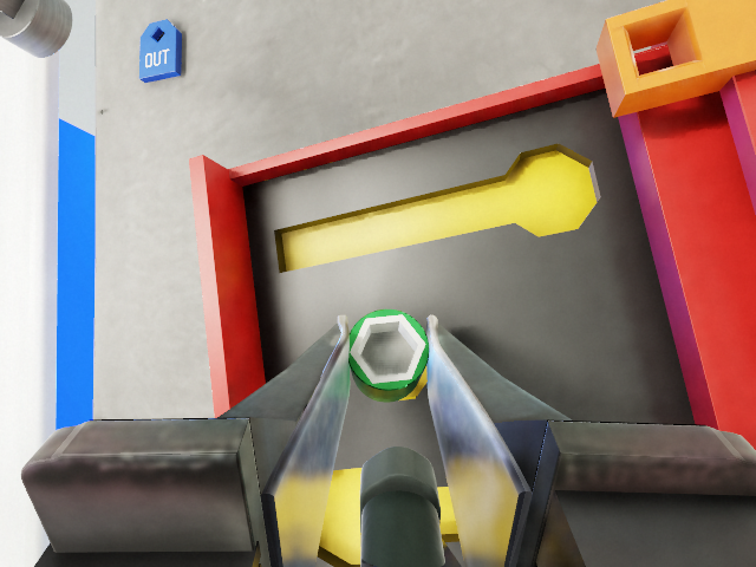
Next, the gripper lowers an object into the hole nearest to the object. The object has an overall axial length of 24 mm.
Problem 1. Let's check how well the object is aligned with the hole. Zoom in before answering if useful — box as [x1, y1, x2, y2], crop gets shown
[320, 270, 490, 440]
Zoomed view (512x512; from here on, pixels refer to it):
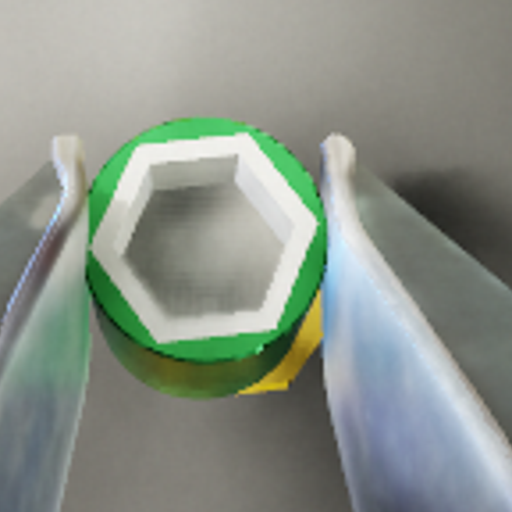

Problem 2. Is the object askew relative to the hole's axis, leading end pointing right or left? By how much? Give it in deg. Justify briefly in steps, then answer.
Leading end at [199, 290]
20 mm back along its center line: [203, 246]
If it were straight, that would be at [145, 307]
The difference has a component of 53.7 px right
At about 10.7 px/mm, that's 53.7 / 10.7 = 5.0 mm
Its rear end leans asin(5.0 / 20) = 14° that way, so its leading end points left
Answer: Left, 14 degrees

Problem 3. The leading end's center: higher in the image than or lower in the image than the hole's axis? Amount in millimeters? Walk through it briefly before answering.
Leading end at [199, 290], hole at [223, 281]
Gap along the axis ≈ 8.2 mm
Pushed straight in, it lands at [217, 285]
Its miss has a component of 4.2 px down in the image
Scale that way ≈ 9.29 px/mm
Offset = 4.2 / 9.29 = 0.5 mm
Answer: Lower, 0.5 mm

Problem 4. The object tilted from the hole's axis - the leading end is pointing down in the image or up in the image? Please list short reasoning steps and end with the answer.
Leading end at [199, 290]
20 mm back along its center line: [203, 246]
If it were straight, that would be at [145, 307]
The difference has a component of 61.6 px up in the image
At about 11.3 px/mm, that's 61.6 / 11.3 = 5.5 mm
Its rear end leans asin(5.5 / 20) = 16° that way, so its leading end points down in the image
Answer: Down
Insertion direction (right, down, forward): [0.26, 0.10, 0.96]
